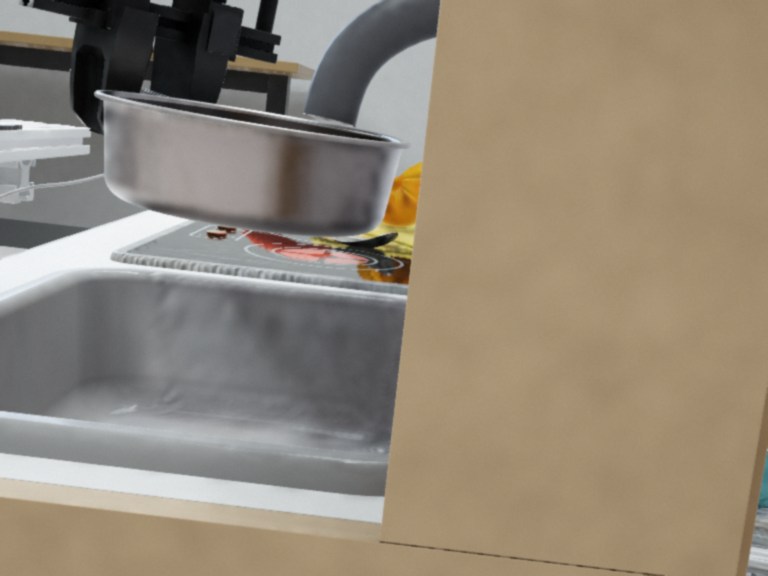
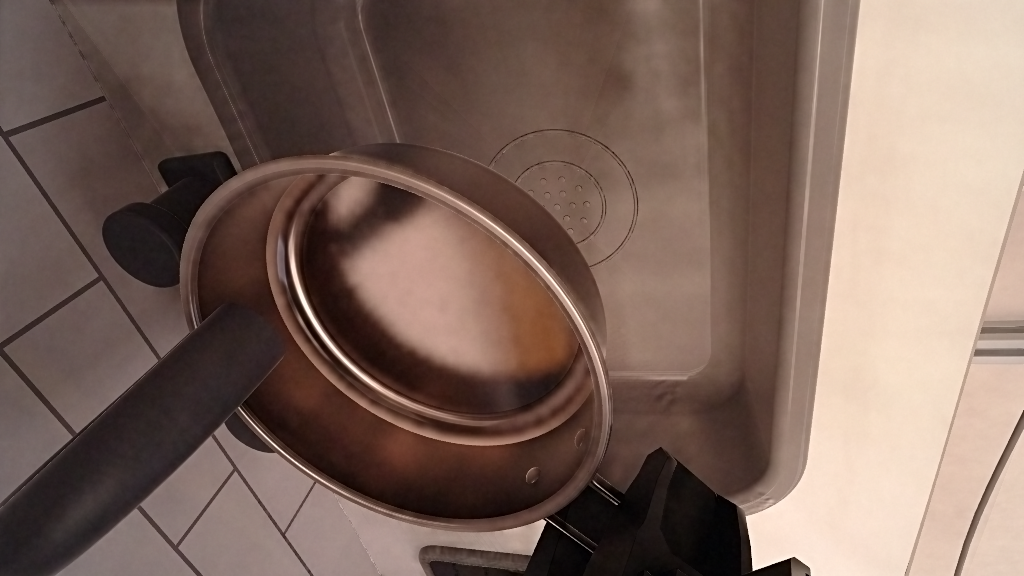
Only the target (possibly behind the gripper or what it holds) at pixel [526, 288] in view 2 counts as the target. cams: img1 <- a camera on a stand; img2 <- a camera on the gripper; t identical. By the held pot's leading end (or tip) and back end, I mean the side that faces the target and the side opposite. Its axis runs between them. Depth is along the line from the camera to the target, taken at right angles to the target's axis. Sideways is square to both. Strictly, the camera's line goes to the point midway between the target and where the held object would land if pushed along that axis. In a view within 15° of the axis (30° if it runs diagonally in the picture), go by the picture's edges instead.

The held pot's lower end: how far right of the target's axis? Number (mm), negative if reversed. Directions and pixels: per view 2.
-22

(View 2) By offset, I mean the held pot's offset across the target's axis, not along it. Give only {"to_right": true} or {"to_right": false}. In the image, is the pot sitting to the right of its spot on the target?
{"to_right": false}

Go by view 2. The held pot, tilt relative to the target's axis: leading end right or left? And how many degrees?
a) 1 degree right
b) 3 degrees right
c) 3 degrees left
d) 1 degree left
b

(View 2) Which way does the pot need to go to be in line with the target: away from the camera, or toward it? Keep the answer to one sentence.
It needs to go away from the camera.

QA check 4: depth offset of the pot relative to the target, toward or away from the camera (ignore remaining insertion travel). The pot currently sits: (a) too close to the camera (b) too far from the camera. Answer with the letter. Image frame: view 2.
a
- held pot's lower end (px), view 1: [244, 212]
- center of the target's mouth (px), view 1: [221, 334]
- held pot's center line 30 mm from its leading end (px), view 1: [257, 116]
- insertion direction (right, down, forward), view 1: [-0.11, 0.98, 0.15]
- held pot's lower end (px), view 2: [436, 304]
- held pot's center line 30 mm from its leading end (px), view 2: [380, 386]
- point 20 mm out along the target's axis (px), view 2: [513, 325]
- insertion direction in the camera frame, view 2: [0.23, -0.56, 0.79]
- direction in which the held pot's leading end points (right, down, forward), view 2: [0.28, -0.55, 0.79]
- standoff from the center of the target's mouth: 45 mm
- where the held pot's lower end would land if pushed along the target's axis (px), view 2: [484, 219]
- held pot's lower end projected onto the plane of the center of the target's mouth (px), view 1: [231, 353]
